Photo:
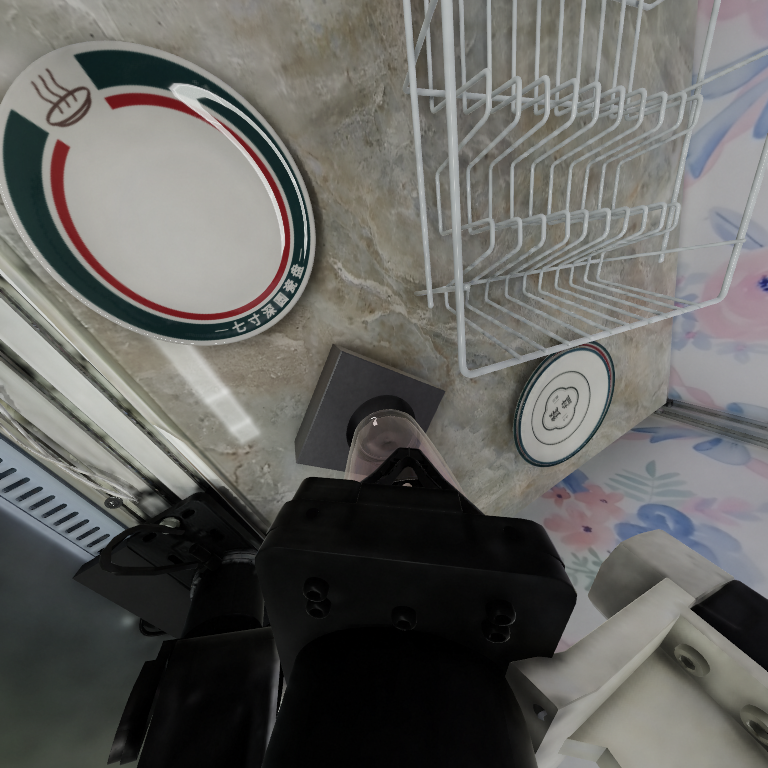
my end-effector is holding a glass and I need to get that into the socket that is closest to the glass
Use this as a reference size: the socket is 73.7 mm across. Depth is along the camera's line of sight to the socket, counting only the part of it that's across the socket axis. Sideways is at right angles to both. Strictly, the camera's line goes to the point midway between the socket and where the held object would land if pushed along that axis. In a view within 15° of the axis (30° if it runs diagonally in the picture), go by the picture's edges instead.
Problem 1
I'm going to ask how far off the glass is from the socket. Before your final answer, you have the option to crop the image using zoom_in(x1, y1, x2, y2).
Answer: zoom_in(300, 350, 470, 520)
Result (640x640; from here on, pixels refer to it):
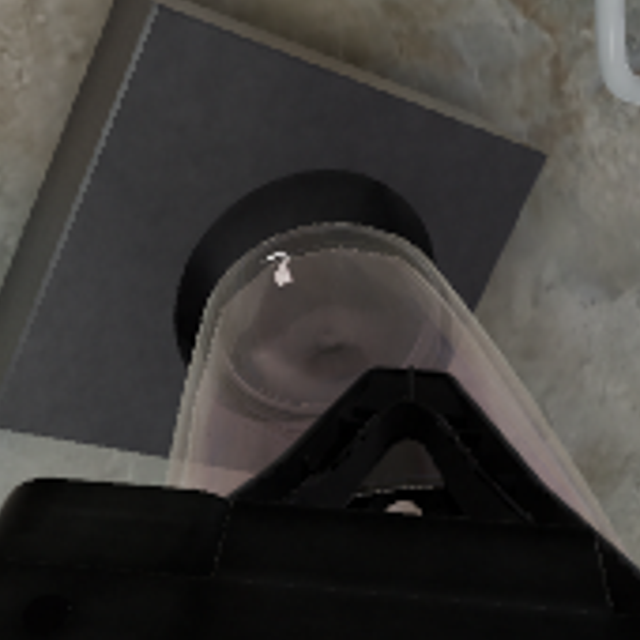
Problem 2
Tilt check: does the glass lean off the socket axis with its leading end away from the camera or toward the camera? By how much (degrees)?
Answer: 0°
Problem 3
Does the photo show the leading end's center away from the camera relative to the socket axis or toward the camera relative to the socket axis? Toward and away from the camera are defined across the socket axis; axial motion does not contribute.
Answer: Toward
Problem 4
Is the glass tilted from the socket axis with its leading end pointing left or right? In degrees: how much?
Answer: 16° right
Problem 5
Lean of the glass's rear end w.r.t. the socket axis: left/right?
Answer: Left
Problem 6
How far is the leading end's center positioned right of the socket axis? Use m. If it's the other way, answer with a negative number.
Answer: -0.0008
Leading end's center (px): [326, 326]
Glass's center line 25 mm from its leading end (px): [341, 395]
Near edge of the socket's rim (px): [235, 201]
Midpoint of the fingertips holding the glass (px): [406, 405]
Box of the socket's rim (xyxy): [175, 170, 435, 423]
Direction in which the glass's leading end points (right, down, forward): [-0.12, -0.44, 0.89]
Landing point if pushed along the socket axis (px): [300, 291]
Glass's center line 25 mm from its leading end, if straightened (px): [366, 378]
